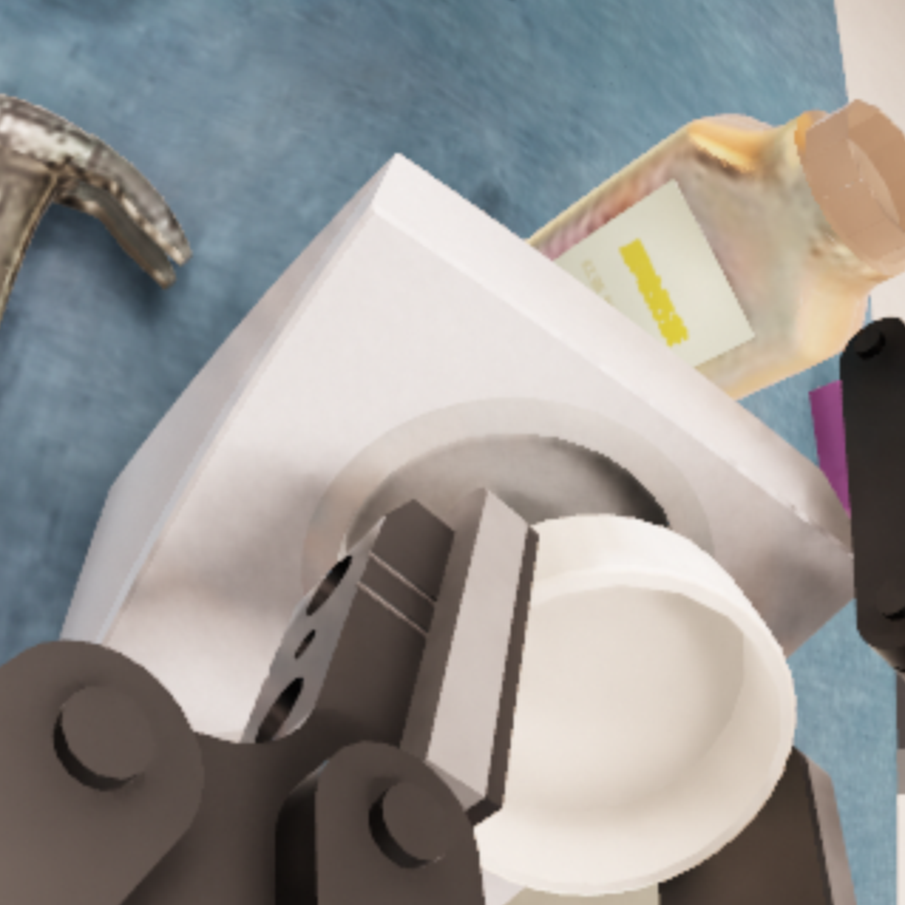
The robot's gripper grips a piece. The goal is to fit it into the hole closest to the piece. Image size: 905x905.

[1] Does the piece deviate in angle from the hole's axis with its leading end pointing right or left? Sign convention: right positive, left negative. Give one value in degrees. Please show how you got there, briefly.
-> Leading end at (585, 674)
10 mm back along its center line: (599, 721)
If it were straight, that would be at (594, 735)
The difference has a component of 5.8 px right
At about 9.28 px/mm, that's 5.8 / 9.28 = 0.6 mm
Its rear end leans asin(0.6 / 10) = 3° that way, so its leading end points left
So: -3
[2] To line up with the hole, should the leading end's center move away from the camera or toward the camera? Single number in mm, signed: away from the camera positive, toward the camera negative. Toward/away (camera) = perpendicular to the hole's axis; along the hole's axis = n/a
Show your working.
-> Leading end at (585, 674), hole at (509, 589)
Gap along the axis ≈ 16.7 mm
Pushed straight in, it lands at (573, 589)
Its miss has a component of 6.5 px away from the camera
Scale that way ≈ 6.25 px/mm
Offset = 6.5 / 6.25 = 1.0 mm
So: -1.0
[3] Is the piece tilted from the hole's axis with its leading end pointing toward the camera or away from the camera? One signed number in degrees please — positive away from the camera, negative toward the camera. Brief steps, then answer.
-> If it were straight, the piece would be seen about 42° from end-on
It's seen about 31° from end-on
Its rear end leans 42 - 31 = 11° toward the camera, so its leading end points away from the camera
So: 11
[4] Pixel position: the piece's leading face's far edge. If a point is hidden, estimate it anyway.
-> (599, 811)
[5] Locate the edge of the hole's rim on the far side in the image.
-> (525, 714)
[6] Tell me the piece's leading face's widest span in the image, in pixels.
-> 344 px
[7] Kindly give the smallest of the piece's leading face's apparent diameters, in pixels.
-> 297 px
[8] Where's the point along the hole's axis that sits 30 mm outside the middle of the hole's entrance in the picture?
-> (519, 758)
